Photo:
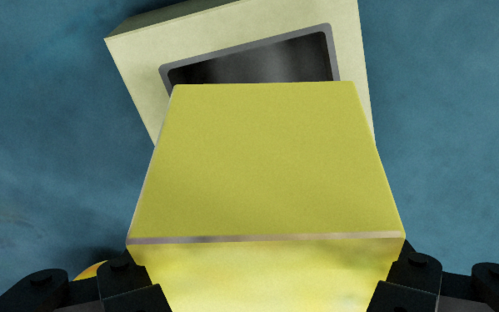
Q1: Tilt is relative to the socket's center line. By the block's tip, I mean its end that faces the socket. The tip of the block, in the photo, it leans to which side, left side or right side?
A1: right

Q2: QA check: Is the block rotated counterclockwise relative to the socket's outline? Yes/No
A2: No

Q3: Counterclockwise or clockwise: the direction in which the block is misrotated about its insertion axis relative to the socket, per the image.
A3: clockwise

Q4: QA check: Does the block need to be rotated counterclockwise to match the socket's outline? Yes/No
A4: Yes

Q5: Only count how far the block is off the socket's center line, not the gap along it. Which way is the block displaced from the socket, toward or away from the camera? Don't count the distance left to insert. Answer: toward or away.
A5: away

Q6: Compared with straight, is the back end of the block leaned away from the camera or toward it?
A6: Away from the camera

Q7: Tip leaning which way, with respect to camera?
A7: Toward the camera.

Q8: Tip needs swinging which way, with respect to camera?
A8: Away from the camera.
